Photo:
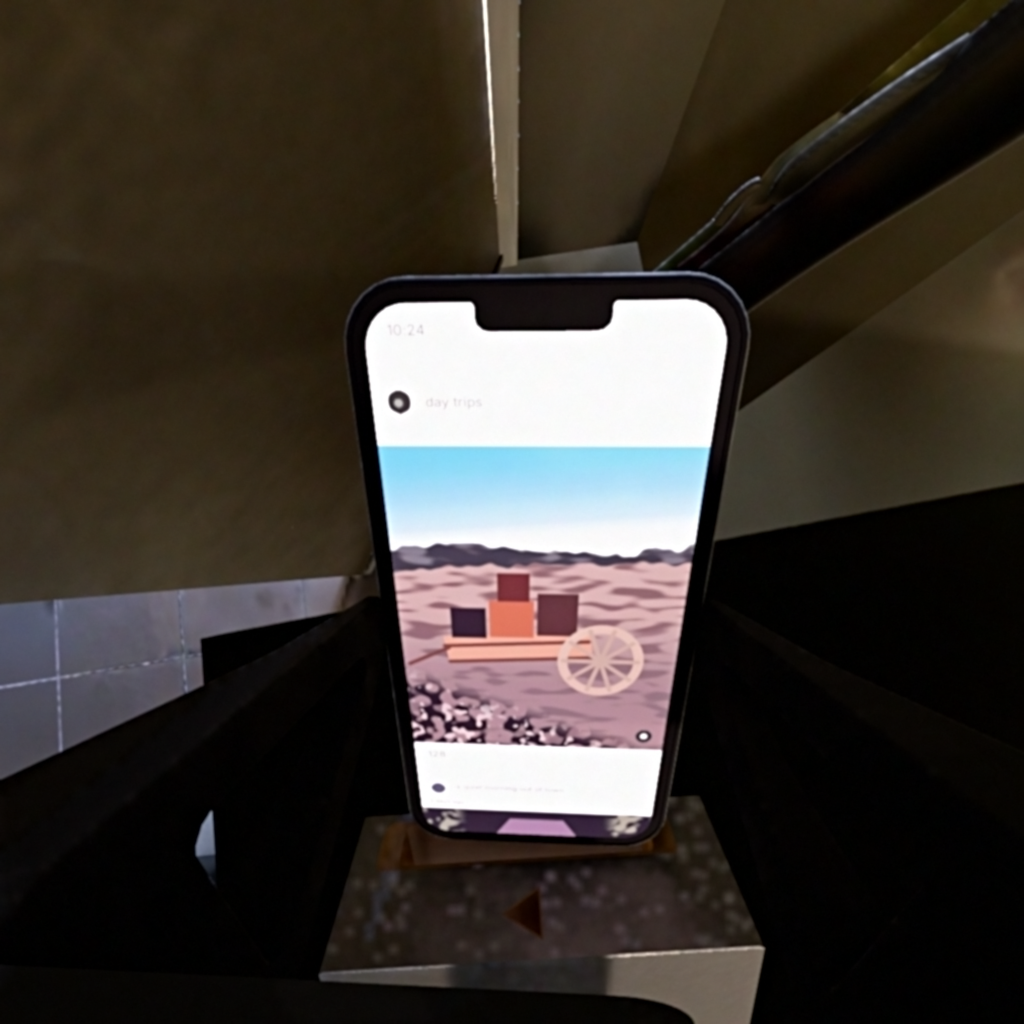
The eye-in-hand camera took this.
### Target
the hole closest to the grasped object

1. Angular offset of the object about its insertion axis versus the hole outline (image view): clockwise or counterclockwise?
clockwise

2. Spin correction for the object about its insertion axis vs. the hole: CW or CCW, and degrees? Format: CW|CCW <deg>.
CCW 4

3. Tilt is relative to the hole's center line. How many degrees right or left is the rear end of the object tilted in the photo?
4° right.

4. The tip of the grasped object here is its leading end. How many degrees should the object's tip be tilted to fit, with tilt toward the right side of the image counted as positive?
4°

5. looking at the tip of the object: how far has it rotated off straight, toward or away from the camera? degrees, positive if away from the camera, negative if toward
+2°

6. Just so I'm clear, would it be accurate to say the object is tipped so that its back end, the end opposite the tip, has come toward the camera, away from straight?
Yes

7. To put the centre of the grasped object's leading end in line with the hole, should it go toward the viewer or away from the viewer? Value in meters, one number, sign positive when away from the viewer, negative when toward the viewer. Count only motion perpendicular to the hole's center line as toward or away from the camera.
0.000

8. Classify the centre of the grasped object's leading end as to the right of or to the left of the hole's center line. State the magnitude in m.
0.003 m right
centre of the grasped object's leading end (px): (535, 829)
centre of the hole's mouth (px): (525, 837)
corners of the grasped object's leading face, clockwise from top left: (440, 810), (632, 818), (638, 849), (434, 840)
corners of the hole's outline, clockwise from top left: (406, 825), (643, 810), (655, 850), (398, 866)
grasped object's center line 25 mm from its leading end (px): (535, 774)
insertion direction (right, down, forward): [0.07, 0.93, 0.35]
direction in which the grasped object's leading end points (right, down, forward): [0.01, 0.93, 0.38]
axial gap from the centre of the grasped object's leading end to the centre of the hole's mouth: 0.004 m
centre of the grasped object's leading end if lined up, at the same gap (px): (524, 828)
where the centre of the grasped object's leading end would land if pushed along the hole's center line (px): (535, 837)
